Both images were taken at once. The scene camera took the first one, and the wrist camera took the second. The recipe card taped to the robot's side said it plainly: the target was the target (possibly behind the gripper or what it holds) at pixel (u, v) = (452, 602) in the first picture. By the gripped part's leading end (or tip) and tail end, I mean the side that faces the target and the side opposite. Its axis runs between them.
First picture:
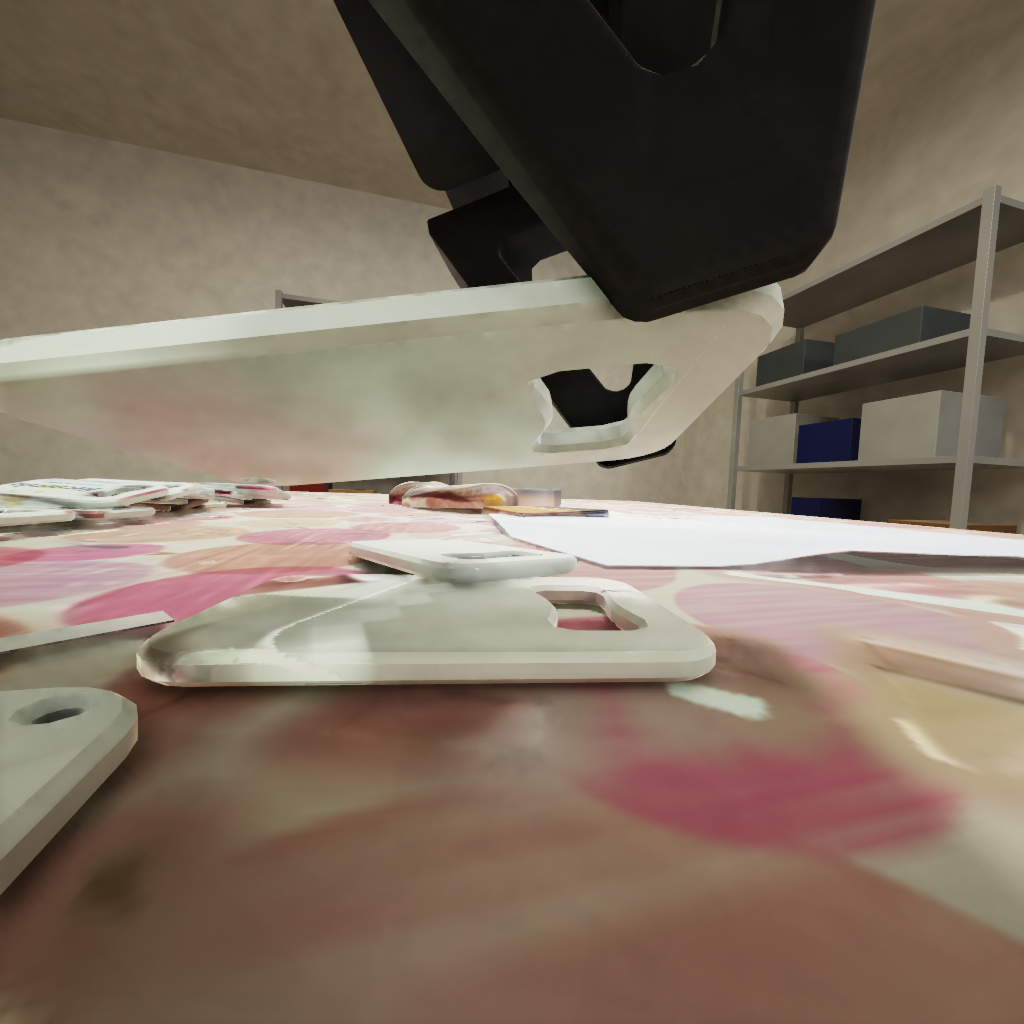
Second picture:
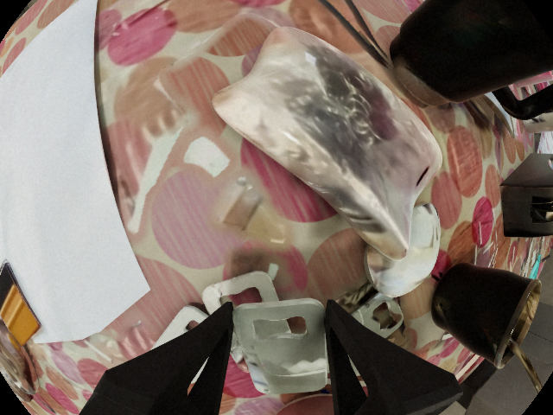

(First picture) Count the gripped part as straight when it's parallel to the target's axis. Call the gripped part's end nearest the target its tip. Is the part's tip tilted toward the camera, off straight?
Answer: Yes.
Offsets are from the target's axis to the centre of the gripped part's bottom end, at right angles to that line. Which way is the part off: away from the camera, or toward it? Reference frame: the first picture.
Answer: toward
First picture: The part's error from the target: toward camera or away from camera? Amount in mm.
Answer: Toward camera, 15.9 mm.
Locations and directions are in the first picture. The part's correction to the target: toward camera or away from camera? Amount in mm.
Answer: Away from camera, 15.9 mm.
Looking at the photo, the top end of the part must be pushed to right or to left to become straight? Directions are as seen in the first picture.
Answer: right
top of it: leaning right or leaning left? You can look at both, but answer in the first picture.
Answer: left
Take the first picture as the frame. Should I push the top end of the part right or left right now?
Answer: Right
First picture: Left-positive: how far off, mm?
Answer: 6.7 mm
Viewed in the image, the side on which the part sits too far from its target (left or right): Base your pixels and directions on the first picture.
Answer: Left
